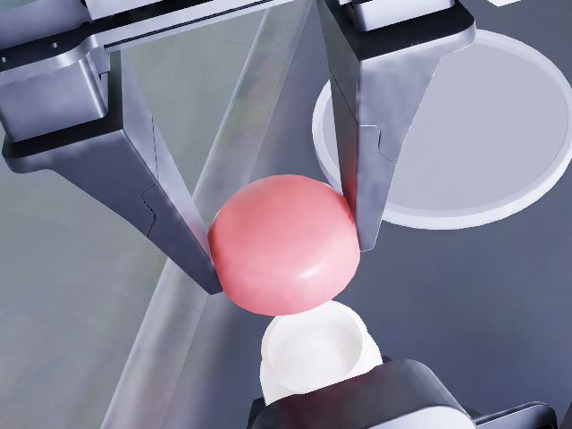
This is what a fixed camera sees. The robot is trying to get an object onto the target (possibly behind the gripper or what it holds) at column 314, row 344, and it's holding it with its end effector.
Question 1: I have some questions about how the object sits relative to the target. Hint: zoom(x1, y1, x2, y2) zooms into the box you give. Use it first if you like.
zoom(110, 79, 460, 429)
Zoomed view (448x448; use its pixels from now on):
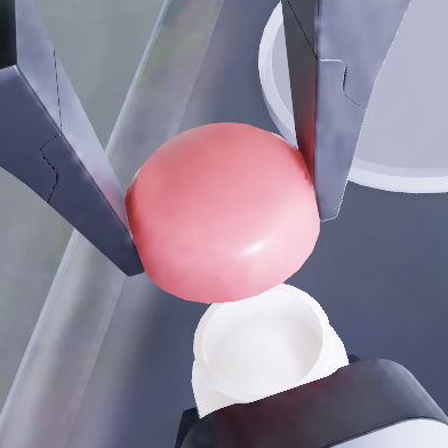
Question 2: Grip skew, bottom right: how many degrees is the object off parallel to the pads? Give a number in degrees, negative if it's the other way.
-1
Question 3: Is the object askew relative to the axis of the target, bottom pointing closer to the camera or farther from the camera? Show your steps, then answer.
If it were straight, the object would be seen about 37° from end-on
It's seen about 43° from end-on
Its top leans 43 - 37 = 6° farther from the camera, so its bottom points closer to the camera
=> Closer
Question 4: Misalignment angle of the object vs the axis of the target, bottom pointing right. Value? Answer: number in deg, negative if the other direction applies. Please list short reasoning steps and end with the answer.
Bottom at (227, 229)
10 mm back along its center line: (219, 199)
If it were straight, that would be at (220, 202)
The difference has a component of 0.6 px left
At about 4.57 px/mm, that's 0.6 / 4.57 = 0.1 mm
Its top leans asin(0.1 / 10) = 1° that way, so its bottom points right
=> 1
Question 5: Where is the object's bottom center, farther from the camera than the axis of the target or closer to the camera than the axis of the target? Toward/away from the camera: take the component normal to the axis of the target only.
Farther
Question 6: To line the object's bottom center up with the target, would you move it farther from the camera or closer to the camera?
Closer
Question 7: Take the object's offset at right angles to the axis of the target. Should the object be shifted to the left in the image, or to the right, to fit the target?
It should be shifted to the right.
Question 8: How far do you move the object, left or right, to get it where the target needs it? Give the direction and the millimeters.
1.6 mm right
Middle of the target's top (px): (262, 340)
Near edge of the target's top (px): (277, 400)
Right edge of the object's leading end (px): (317, 206)
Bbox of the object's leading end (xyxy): [136, 161, 319, 303]
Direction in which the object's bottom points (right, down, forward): [0.18, 0.69, 0.71]
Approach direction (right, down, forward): [0.15, 0.62, 0.77]
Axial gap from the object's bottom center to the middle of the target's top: 36.6 mm
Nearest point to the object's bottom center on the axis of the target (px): (241, 254)
